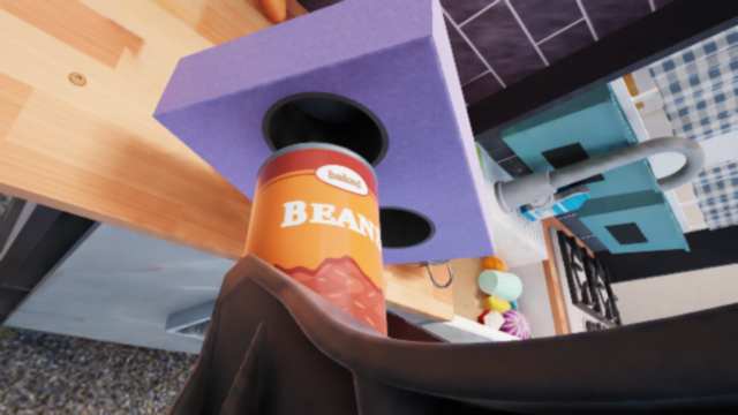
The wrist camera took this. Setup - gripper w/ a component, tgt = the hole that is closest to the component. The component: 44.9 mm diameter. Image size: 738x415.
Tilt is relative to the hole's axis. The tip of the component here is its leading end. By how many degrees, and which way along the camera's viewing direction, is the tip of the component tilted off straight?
8° away from the camera
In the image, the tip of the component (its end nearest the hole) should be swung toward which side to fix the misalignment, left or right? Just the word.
right
